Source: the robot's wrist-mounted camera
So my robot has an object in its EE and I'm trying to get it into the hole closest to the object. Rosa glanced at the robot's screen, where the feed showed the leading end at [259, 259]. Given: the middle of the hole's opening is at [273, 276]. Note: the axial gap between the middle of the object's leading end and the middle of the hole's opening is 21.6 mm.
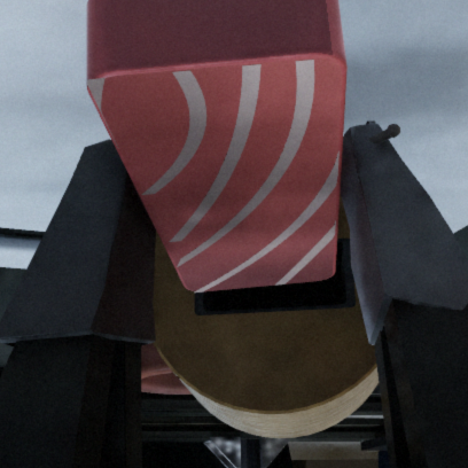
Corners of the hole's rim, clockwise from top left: [202, 249], [342, 242], [346, 304], [203, 311]
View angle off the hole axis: 17°
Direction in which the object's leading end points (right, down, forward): [0.02, 0.37, 0.93]
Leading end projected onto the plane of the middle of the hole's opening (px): [266, 291]
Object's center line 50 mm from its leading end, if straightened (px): [232, 138]
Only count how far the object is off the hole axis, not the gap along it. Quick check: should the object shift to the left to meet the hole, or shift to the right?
It should shift to the right.
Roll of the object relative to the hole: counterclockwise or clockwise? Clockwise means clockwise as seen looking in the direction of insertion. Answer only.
Counterclockwise
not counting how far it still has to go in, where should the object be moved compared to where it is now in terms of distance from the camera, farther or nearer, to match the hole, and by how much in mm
farther, 2.8 mm
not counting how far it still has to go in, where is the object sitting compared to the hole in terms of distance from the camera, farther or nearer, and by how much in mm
nearer, 2.8 mm
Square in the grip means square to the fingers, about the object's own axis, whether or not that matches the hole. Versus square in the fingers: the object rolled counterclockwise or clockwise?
Counterclockwise
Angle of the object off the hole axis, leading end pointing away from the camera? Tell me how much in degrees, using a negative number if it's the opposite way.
-1
